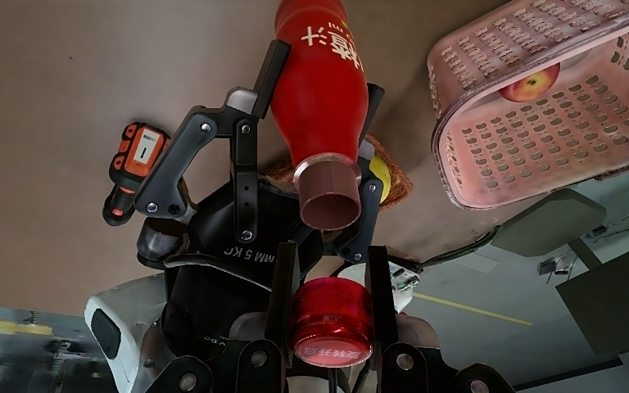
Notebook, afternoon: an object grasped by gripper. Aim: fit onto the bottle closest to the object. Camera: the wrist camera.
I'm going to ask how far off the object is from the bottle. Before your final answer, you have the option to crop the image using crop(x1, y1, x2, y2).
crop(220, 70, 500, 350)
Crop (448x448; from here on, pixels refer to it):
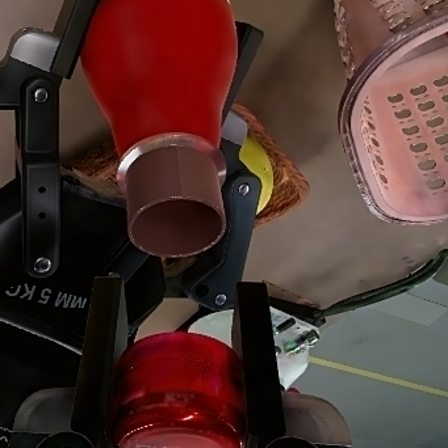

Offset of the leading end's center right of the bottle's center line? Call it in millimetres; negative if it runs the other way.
-3

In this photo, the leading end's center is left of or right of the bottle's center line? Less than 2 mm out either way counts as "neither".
left

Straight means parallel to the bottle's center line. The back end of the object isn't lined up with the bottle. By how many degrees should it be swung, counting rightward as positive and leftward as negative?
+5°

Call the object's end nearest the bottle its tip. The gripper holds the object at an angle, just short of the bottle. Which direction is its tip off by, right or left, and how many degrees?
Right, 5 degrees

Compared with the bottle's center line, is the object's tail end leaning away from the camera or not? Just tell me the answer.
no

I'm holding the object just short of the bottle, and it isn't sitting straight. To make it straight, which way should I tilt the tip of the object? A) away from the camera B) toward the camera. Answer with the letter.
B

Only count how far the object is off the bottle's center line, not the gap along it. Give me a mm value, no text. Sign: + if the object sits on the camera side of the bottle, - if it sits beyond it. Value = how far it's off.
-15

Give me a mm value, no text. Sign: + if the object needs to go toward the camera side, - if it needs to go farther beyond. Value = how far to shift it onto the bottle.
15
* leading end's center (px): x=179, y=367
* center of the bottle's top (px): x=177, y=229
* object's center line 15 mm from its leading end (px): x=179, y=432
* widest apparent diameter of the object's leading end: 125 px
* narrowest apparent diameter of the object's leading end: 68 px
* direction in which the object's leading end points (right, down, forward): [0.04, -0.66, 0.75]
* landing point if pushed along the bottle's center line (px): x=169, y=265
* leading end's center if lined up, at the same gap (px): x=188, y=336
